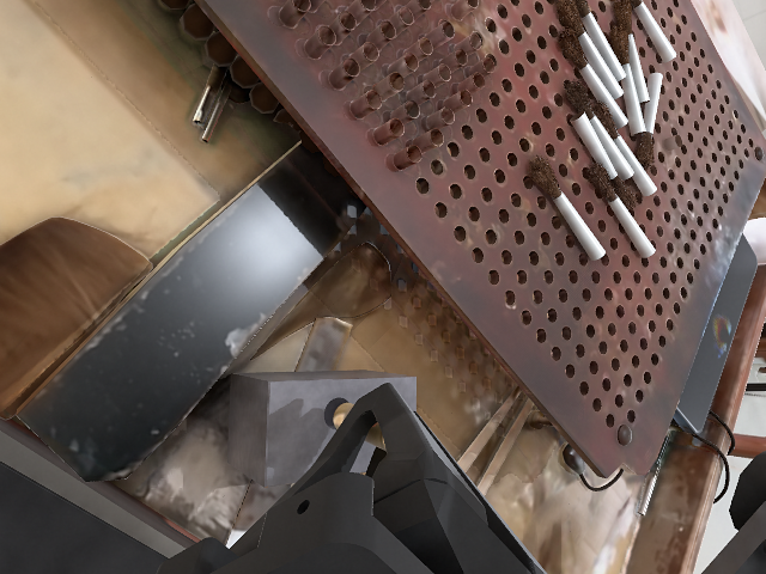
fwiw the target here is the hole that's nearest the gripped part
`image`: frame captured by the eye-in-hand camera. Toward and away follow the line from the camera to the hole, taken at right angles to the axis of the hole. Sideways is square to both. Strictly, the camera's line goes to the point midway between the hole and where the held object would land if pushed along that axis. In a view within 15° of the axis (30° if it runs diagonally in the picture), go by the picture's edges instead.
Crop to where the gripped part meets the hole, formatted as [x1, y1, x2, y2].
[270, 330, 410, 470]
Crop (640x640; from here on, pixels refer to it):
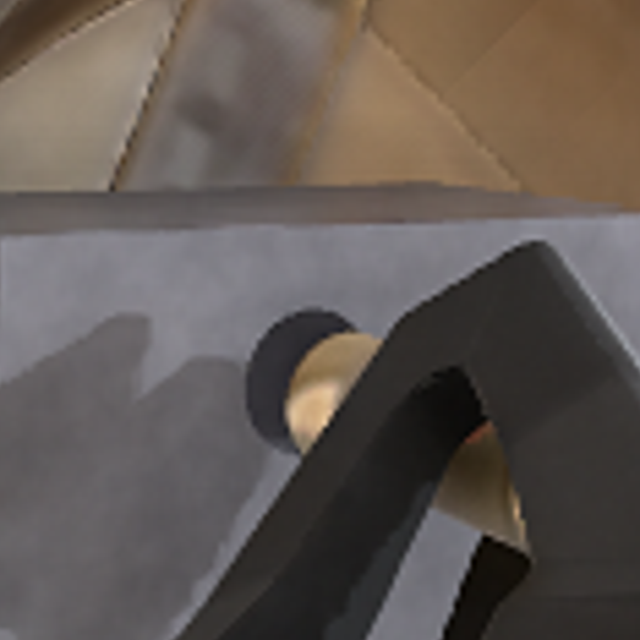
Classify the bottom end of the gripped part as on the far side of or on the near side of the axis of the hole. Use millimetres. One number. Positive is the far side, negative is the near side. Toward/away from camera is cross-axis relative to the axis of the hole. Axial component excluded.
-4.4
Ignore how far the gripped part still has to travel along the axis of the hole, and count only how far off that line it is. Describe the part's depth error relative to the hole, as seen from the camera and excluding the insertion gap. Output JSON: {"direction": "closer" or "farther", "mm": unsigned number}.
{"direction": "closer", "mm": 4.4}
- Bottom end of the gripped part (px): (342, 400)
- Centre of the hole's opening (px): (309, 382)
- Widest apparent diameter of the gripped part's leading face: 139 px
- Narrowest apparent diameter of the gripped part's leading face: 114 px
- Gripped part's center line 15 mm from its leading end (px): (439, 429)
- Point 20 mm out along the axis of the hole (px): (428, 414)
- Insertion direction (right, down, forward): [-0.56, 0.07, 0.83]
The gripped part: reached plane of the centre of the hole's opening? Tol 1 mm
No
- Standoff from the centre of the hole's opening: 13.7 mm
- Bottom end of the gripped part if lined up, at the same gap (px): (388, 404)
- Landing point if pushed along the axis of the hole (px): (265, 378)
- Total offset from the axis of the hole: 4.5 mm
